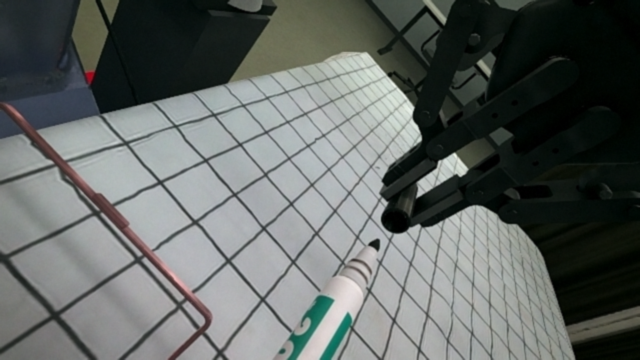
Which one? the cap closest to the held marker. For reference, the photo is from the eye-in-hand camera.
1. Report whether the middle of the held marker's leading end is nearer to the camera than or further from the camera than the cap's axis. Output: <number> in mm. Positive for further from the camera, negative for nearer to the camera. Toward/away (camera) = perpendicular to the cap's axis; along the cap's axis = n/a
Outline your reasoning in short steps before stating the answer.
Leading end at (378, 239), cap at (395, 221)
Gap along the axis ≈ 30.3 mm
Pushed straight in, it lands at (391, 208)
Its miss has a component of 11.0 px nearer to the camera
Scale that way ≈ 1.57 px/mm
Offset = 11.0 / 1.57 = 7.0 mm
Final answer: -7.0

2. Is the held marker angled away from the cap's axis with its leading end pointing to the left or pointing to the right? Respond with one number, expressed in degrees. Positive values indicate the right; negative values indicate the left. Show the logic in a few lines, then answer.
Leading end at (378, 239)
50 mm back along its center line: (320, 331)
If it were straight, that would be at (344, 323)
The difference has a component of 21.1 px to the left
At about 2.95 px/mm, that's 21.1 / 2.95 = 7.2 mm
Its tail end leans asin(7.2 / 50) = 8° that way, so its leading end points to the right
Final answer: +8

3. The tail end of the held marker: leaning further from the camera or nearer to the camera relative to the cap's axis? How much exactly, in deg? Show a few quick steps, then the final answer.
If it were straight, the held marker would be seen about 37° from end-on
It's seen about 51° from end-on
Its tail end leans 51 - 37 = 14° further from the camera, so its leading end points nearer to the camera
Final answer: 14° further

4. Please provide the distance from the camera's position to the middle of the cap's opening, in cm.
18.4 cm

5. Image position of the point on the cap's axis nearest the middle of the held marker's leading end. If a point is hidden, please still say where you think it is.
(383, 254)
